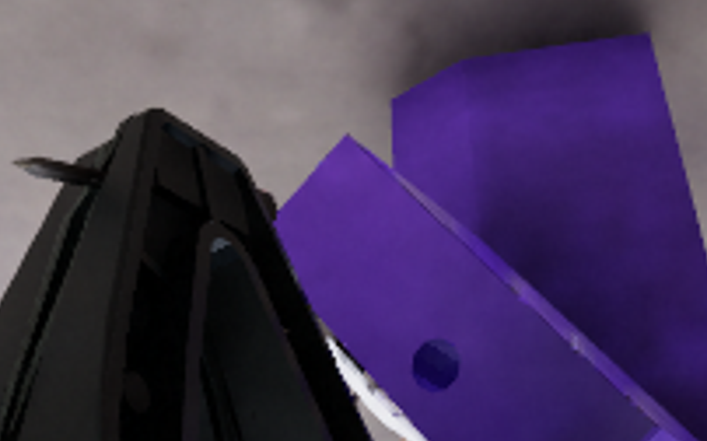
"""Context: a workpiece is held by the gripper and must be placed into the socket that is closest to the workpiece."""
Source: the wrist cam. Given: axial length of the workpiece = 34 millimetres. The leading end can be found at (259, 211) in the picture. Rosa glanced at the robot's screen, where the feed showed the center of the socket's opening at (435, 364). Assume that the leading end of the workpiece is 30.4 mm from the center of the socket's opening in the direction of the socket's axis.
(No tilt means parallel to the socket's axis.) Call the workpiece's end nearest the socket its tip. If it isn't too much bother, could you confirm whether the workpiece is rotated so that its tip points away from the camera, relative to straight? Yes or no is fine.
Yes

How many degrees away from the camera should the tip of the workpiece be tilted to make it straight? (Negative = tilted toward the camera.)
-9.1°

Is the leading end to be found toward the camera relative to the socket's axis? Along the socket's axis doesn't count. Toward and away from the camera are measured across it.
No

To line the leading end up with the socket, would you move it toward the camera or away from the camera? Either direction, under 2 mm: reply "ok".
Toward

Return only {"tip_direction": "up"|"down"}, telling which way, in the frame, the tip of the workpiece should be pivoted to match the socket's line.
{"tip_direction": "down"}

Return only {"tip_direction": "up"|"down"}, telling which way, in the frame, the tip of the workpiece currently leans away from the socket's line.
{"tip_direction": "up"}

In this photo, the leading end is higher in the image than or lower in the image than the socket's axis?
Higher

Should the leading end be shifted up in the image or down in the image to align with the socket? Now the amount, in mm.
Down, 3.5 mm

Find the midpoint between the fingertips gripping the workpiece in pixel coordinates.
(180, 176)

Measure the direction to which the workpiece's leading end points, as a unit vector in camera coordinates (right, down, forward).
[0.55, 0.23, 0.81]

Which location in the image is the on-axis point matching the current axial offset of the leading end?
(283, 271)

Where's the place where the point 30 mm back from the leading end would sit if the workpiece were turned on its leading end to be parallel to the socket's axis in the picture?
(51, 74)

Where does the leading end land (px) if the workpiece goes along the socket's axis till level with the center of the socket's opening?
(409, 310)
